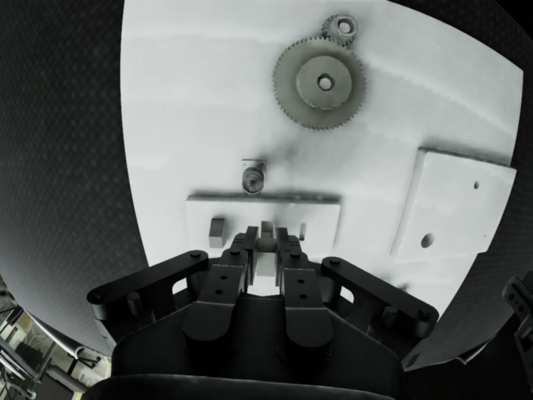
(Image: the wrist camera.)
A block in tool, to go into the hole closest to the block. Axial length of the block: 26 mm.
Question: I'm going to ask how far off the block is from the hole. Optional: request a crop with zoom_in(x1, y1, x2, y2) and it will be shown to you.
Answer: zoom_in(220, 210, 320, 310)
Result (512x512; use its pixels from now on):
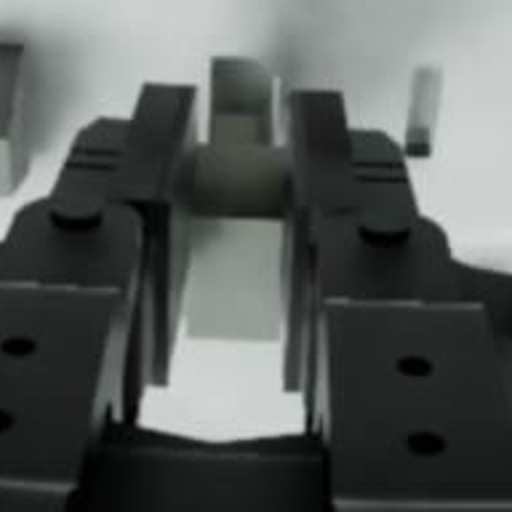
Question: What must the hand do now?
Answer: Tilt the block's back end 3.3 degrees right, pivoting on its leading end. Shift the block 3.3 mm towards the camera. Then push it straight in.
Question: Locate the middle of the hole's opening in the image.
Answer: (243, 112)
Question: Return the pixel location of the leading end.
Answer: (241, 162)
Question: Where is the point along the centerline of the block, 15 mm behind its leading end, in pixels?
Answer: (238, 228)
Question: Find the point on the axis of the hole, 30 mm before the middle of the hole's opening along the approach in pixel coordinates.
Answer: (249, 235)
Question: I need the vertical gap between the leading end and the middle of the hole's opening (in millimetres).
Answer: 8.5 mm
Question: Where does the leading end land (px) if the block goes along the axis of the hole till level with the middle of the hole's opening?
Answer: (240, 130)
